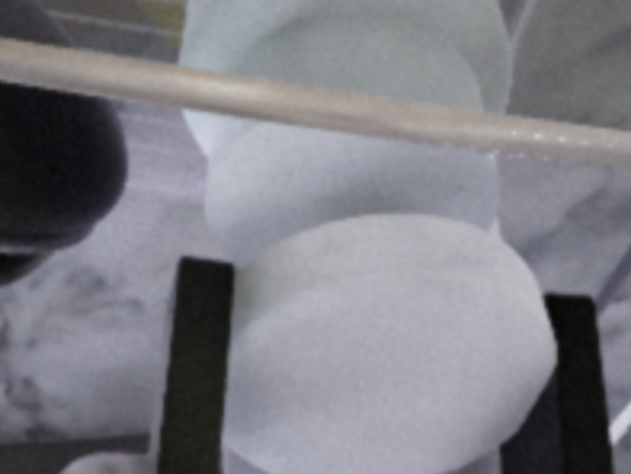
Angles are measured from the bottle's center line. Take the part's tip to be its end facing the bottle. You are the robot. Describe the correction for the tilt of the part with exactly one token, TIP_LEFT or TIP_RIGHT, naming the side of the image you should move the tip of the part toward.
TIP_RIGHT

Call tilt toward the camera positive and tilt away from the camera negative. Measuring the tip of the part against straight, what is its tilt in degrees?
-4.7°

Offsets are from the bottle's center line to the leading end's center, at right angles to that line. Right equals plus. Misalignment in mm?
1.8 mm

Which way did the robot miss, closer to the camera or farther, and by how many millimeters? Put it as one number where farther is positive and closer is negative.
+13.5 mm

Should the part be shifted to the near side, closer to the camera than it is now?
Yes
